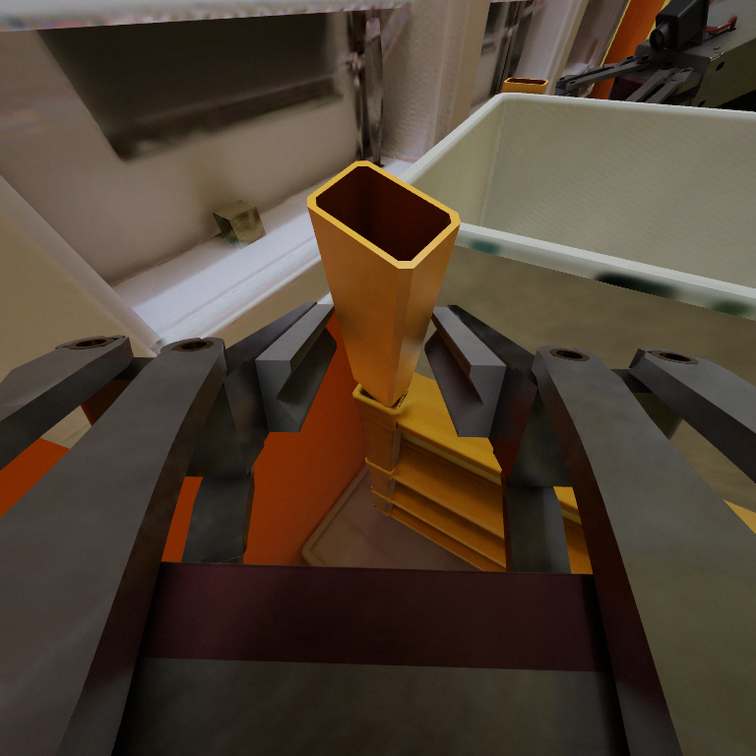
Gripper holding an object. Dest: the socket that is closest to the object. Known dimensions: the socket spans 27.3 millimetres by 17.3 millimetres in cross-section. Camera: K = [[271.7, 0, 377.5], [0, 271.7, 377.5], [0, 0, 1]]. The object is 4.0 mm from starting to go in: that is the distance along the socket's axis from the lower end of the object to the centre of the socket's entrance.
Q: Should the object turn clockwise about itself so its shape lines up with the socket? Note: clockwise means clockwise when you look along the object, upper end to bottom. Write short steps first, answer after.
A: Across its bottom, its midline runs from (367, 378) to (394, 400)
Matched to the socket, that would run from (365, 381) to (397, 397)
So it's rolled about 13° clockwise
So: no
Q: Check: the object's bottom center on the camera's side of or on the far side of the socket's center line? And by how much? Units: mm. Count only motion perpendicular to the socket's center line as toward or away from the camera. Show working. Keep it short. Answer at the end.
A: Bottom at (381, 389), socket at (380, 392)
Gap along the axis ≈ 4.0 mm
Pushed straight in, it lands at (381, 392)
Its miss has a component of 0.4 px towards the camera
Scale that way ≈ 1.15 px/mm
Offset = 0.4 / 1.15 = 0.3 mm
So: camera's side, 0.3 mm
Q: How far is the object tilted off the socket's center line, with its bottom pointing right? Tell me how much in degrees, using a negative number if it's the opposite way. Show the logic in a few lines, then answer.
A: Bottom at (381, 389)
50 mm back along its center line: (381, 361)
If it were straight, that would be at (380, 343)
The difference has a component of 0.5 px right
At about 1.77 px/mm, that's 0.5 / 1.77 = 0.3 mm
Its upper end leans asin(0.3 / 50) = 0° that way
So: 0
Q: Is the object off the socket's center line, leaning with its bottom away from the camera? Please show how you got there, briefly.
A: If it were straight, the object would be seen about 32° from end-on
It's seen about 18° from end-on
Its upper end leans 32 - 18 = 14° towards the camera, so its bottom points away from the camera
So: yes
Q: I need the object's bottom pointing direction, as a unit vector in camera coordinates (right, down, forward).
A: [0.01, 0.35, 0.94]
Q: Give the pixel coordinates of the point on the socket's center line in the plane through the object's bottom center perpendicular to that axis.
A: (380, 389)
